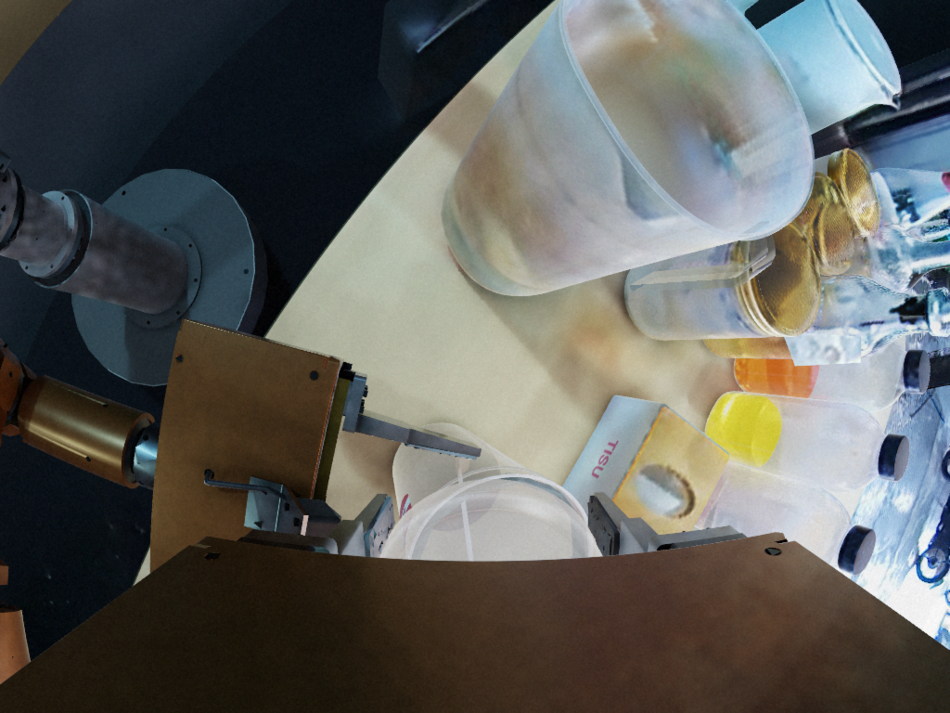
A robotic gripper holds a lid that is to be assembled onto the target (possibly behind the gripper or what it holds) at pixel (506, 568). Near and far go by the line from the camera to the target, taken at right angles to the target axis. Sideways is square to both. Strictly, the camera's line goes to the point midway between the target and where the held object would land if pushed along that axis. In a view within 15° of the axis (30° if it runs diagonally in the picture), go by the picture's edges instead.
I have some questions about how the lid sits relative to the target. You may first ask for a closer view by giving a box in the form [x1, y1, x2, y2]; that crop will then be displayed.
[280, 343, 650, 713]
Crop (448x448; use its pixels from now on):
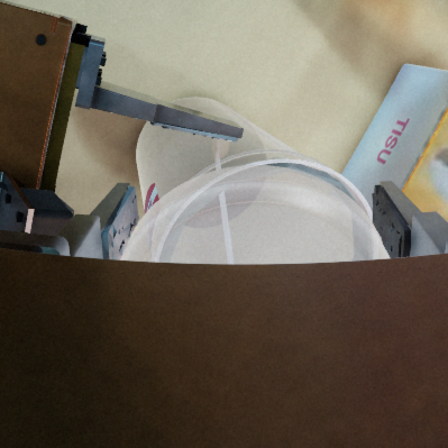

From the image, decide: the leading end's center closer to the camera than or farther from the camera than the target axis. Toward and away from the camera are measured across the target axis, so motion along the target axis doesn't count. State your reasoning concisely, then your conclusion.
Leading end at [254, 290], target at [273, 272]
Gap along the axis ≈ 17.6 mm
Pushed straight on, it lands at [242, 269]
Its miss has a component of 18.6 px closer to the camera
Scale that way ≈ 2.11 px/mm
Offset = 18.6 / 2.11 = 8.8 mm
=> closer

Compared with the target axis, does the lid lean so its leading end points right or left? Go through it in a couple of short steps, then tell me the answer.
Leading end at [254, 290]
10 mm back along its center line: [255, 304]
If it were straight, that would be at [262, 303]
The difference has a component of 6.5 px left
At about 2.89 px/mm, that's 6.5 / 2.89 = 2.2 mm
Its rear end leans asin(2.2 / 10) = 13° that way, so its leading end points right
=> right
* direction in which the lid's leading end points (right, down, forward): [0.01, -0.02, 1.00]
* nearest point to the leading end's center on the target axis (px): [287, 293]
